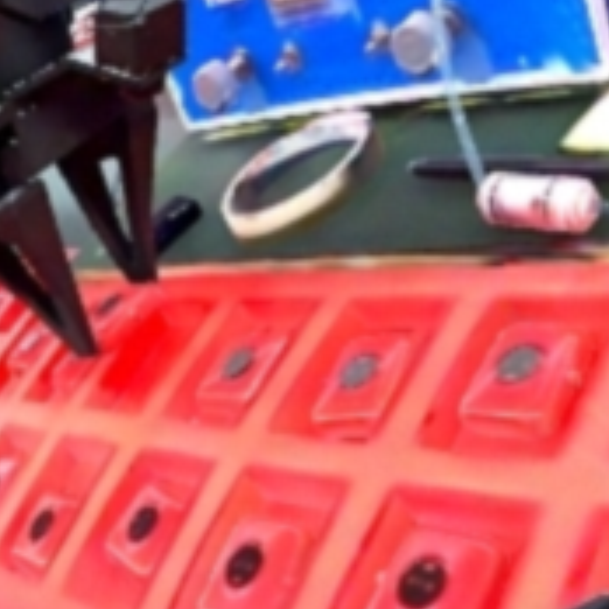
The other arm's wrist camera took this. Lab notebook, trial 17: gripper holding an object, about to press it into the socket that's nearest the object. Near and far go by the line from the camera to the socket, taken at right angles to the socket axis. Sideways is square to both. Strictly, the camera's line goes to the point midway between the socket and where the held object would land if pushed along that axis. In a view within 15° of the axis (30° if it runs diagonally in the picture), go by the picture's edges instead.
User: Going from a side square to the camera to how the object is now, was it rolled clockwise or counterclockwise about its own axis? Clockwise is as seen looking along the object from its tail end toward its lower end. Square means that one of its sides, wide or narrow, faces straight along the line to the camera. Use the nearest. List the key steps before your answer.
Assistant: Across its lower end, its midline runs from (90, 358) to (147, 299)
Square to the camera, that would run from (82, 355) to (156, 301)
So it's rolled about 30° counterclockwise
So: Counterclockwise
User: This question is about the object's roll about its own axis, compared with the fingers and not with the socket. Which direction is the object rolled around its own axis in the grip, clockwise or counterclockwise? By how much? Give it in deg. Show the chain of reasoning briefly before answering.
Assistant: Across its lower end, its midline runs from (90, 358) to (147, 299)
Square in the fingers, that would run from (90, 358) to (147, 299)
So it's rolled about 0°
So: 0 degrees
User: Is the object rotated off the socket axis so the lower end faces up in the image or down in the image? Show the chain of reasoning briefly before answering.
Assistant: Lower end at (119, 328)
10 mm back along its center line: (108, 307)
If it were straight, that would be at (106, 309)
The difference has a component of 3.1 px up in the image
At about 2.3 px/mm, that's 3.1 / 2.3 = 1.3 mm
Its tail end leans asin(1.3 / 10) = 7° that way, so its lower end points down in the image
So: Down
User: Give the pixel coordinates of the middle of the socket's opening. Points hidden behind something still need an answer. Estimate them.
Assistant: (144, 355)
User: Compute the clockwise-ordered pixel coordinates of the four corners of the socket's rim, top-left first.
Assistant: (155, 304), (211, 303), (133, 415), (81, 408)
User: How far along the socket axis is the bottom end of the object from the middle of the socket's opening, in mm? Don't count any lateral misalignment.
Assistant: 15.4 mm
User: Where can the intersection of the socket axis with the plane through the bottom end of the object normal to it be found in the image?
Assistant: (124, 327)
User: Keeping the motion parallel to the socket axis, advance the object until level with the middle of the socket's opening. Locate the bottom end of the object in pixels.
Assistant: (138, 355)
